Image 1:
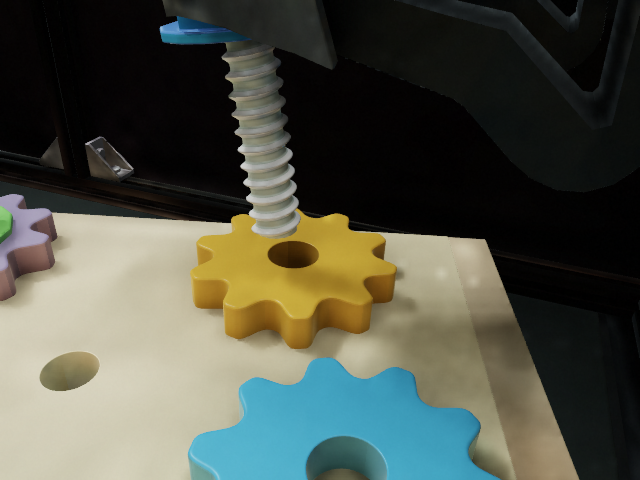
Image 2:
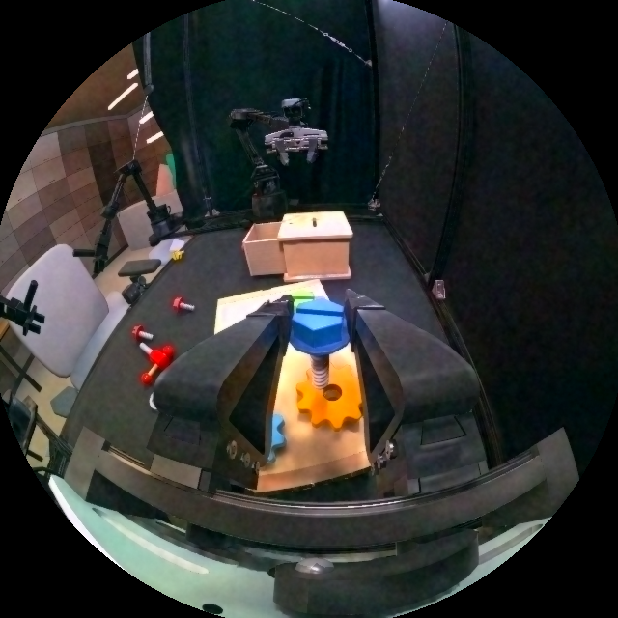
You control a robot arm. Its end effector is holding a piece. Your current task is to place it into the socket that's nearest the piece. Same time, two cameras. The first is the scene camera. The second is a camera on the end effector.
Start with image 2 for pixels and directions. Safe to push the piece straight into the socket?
Not yet. Swing the piece's rear end 8° toward the viewer, pivoting on its lower end. Move the piece 8.3 mm to the right and 1.7 mm toward the viewer. Then guide it straight in.
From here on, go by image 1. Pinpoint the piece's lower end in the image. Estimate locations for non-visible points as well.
(274, 231)
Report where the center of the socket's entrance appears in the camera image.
(293, 253)
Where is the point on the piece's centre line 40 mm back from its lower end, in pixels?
(248, 61)
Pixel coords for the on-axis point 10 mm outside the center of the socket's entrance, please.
(294, 220)
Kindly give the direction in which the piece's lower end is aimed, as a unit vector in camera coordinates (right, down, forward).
[0.10, 0.88, 0.47]
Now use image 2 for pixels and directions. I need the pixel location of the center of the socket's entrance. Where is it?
(332, 392)
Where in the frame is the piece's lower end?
(320, 383)
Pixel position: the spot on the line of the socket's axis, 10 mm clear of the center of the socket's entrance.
(332, 386)
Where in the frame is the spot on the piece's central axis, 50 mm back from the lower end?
(318, 326)
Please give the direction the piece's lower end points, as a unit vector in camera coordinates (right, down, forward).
[0.05, 0.82, 0.57]
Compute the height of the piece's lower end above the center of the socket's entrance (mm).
11.0 mm
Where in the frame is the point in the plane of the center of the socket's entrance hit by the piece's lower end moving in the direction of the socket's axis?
(320, 390)
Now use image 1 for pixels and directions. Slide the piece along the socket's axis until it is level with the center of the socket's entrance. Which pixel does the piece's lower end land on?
(274, 268)
